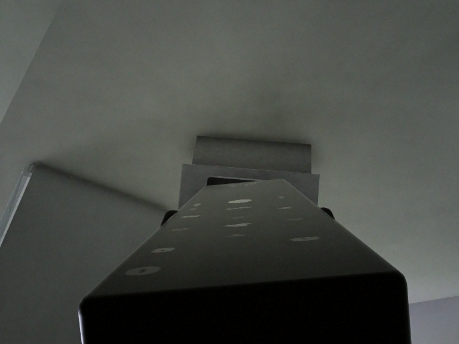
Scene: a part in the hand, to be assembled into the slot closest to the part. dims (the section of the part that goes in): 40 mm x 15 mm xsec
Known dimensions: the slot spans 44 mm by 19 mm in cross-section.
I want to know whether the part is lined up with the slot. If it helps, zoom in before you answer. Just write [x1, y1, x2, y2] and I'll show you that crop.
[100, 80, 330, 310]
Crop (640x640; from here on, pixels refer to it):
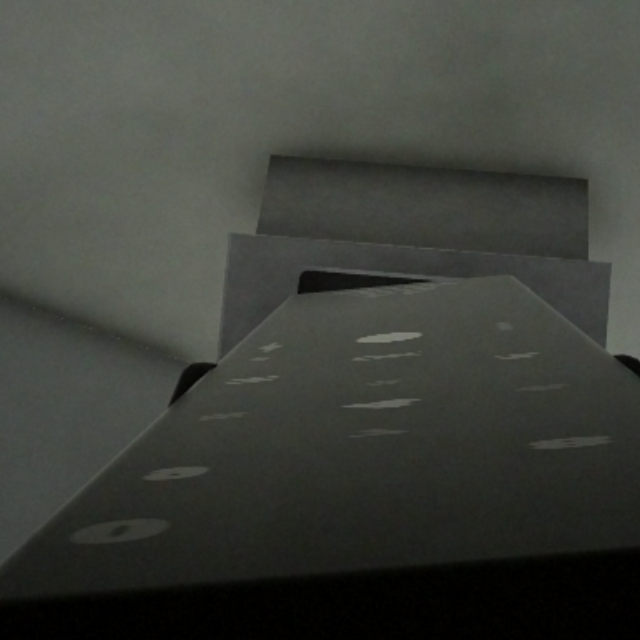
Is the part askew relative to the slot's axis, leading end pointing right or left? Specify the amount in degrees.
1.0° left
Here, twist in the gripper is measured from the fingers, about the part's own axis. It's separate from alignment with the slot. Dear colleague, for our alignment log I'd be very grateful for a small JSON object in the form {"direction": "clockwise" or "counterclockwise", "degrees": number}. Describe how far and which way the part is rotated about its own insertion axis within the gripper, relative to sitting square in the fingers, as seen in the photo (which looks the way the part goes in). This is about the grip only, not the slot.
{"direction": "counterclockwise", "degrees": 5.2}
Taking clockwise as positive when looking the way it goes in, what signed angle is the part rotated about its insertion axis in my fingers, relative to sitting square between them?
-5.2°
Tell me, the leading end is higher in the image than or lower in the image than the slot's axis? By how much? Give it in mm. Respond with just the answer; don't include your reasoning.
0.3 mm lower
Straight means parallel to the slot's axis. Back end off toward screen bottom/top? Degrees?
Toward screen bottom, 7.9°
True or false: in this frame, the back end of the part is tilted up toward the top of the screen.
False
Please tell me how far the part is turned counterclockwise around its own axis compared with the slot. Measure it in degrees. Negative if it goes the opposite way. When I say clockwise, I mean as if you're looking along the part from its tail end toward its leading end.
10.0
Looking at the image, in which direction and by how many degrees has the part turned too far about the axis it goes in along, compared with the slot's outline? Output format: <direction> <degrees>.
counterclockwise 10.0
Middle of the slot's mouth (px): (406, 325)
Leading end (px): (404, 326)
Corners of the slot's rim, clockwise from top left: (291, 264), (530, 283), (523, 388), (282, 367)
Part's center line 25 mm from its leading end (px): (404, 346)
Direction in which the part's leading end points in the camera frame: [0.04, -0.06, 1.00]
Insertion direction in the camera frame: [0.06, 0.08, 1.00]
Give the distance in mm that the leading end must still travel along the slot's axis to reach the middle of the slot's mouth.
Unclear when looking along the axis: probably 0 to 14 mm. A look from the side would help.
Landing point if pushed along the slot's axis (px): (405, 327)
